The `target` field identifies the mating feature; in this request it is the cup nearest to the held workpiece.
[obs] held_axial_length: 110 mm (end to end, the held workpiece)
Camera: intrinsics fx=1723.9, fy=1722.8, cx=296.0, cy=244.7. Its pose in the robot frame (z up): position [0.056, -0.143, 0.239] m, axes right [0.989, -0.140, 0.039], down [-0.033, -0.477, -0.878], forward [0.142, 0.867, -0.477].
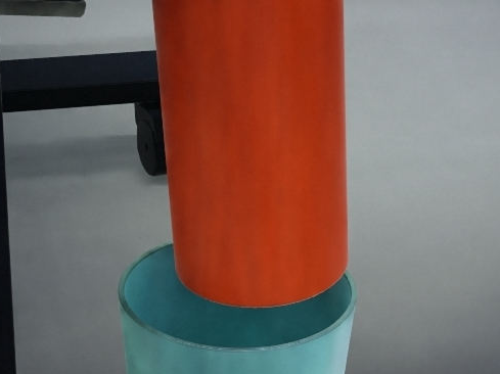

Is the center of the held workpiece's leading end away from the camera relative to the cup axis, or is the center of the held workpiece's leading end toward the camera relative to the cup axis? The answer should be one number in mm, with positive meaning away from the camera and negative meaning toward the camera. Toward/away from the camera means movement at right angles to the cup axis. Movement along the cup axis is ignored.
0
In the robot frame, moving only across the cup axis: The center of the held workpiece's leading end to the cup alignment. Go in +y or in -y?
+y
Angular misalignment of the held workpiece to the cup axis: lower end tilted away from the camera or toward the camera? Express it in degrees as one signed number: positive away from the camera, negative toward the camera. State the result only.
1
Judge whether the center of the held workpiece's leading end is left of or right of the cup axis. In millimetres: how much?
right, 5 mm
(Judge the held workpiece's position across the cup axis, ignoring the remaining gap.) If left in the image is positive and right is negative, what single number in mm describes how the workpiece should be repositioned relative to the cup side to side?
+5 mm
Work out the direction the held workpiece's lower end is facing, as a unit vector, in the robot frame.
[0.08, 0.00, -1.00]
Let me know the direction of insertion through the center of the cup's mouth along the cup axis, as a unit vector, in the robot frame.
[0.00, 0.00, -1.00]
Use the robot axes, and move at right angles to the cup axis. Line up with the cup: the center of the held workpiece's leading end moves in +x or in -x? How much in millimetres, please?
-x, 5 mm
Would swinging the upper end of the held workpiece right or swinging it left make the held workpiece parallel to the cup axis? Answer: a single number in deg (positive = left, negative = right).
-4
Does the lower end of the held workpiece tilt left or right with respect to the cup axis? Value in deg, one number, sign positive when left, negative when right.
-4
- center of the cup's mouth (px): (237,287)
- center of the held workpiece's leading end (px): (261,264)
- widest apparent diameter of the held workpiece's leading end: 172 px
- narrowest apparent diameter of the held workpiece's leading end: 86 px
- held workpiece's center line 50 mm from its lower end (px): (249,27)
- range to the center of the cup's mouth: 34.2 cm
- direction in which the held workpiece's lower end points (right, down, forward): [0.04, 0.87, 0.49]
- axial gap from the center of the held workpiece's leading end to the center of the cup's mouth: 5 mm
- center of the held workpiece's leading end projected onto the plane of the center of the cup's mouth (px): (261,288)
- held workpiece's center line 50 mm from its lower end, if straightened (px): (269,26)
